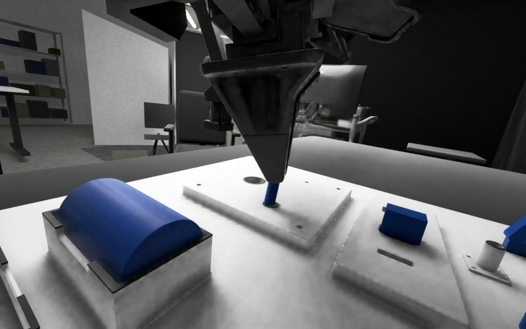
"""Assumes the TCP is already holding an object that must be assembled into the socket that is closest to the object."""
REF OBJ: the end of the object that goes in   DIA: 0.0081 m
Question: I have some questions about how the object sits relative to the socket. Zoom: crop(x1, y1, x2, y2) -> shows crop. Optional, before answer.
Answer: crop(220, 140, 320, 240)
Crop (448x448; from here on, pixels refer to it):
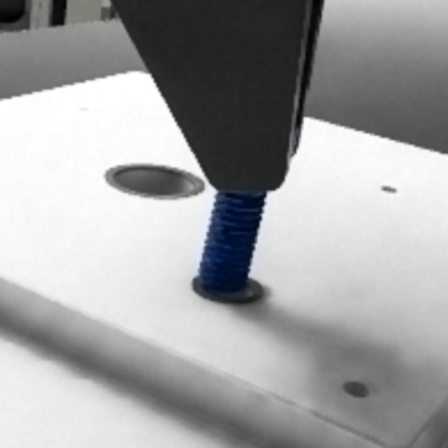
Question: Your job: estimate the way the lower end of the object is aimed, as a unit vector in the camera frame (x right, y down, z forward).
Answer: [-0.20, 0.95, 0.25]
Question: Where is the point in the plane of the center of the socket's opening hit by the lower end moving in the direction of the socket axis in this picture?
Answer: [220, 288]
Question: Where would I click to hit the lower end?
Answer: [221, 282]
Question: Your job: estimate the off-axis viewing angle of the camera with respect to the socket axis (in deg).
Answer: 64.6 degrees
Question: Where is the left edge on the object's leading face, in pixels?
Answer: [196, 277]
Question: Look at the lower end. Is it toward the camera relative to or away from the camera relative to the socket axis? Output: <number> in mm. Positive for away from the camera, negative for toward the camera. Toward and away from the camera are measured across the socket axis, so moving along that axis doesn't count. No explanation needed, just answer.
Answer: -0.7
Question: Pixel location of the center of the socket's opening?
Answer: [227, 287]
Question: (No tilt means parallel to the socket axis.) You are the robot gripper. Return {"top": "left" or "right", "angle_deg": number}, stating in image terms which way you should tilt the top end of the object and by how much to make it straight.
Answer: {"top": "left", "angle_deg": 4.9}
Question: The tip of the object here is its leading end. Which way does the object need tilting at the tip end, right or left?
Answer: Right
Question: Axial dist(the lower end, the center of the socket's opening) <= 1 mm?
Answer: Yes
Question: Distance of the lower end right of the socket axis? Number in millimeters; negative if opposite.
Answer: -1.0
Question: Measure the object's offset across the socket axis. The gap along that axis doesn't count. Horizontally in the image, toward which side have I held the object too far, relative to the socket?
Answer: The left.
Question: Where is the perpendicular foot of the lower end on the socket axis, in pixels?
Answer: [227, 281]
